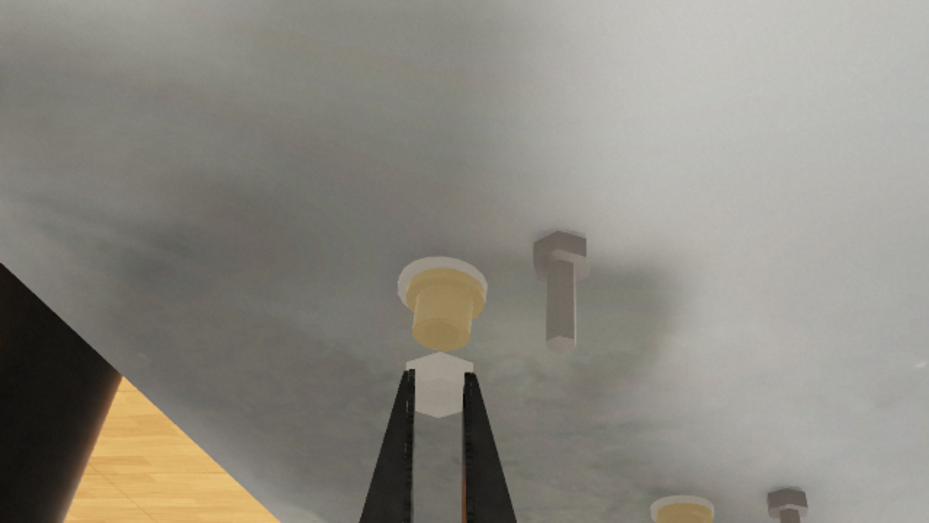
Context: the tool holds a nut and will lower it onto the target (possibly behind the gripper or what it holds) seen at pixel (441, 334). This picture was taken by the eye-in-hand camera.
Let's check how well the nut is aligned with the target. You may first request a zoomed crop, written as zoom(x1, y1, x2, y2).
zoom(370, 260, 520, 410)
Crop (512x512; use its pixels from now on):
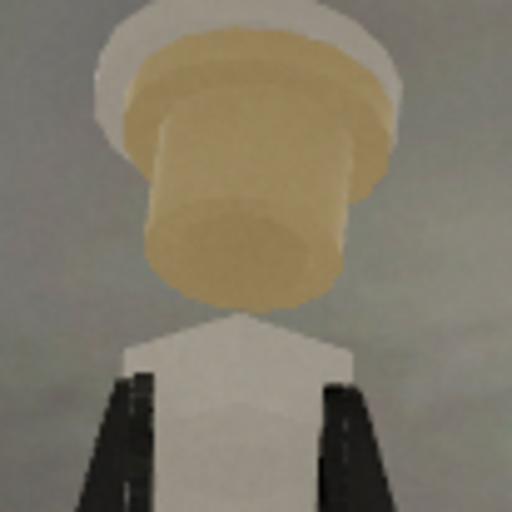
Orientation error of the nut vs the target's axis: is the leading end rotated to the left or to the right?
left
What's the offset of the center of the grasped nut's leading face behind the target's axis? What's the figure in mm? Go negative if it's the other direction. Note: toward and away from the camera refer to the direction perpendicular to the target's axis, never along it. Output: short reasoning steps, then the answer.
Leading end at (237, 386), target at (242, 255)
Gap along the axis ≈ 4.4 mm
Pushed straight on, it lands at (245, 314)
Its miss has a component of 57.6 px away from the viewer
Scale that way ≈ 11.02 px/mm
Offset = 57.6 / 11.02 = 5.2 mm
=> 5.2
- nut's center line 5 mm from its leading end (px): (236, 473)
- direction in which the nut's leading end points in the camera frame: [-0.01, -0.76, 0.65]
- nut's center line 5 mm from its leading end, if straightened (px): (227, 474)
